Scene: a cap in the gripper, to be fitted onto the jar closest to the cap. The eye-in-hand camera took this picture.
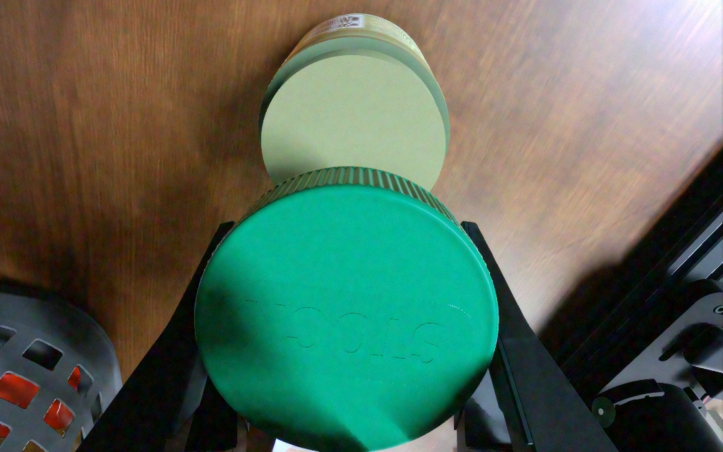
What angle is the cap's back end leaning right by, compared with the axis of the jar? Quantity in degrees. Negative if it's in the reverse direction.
0
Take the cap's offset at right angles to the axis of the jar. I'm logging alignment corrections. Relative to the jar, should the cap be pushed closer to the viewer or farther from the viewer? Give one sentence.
It should be pushed closer to the viewer.
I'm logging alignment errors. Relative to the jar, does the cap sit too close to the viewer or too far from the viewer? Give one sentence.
It sits too far from the viewer.
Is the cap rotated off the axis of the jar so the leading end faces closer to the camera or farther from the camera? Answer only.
Farther
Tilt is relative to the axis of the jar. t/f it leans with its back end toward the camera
true
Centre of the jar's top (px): (353, 152)
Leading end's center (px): (348, 293)
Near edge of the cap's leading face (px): (356, 165)
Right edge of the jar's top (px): (445, 158)
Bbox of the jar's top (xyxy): [261, 54, 445, 228]
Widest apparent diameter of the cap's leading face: 258 px
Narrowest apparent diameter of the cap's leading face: 232 px
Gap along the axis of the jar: 44 mm
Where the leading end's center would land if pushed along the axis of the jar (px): (353, 206)
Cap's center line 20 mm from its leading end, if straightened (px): (345, 357)
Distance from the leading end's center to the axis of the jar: 20 mm
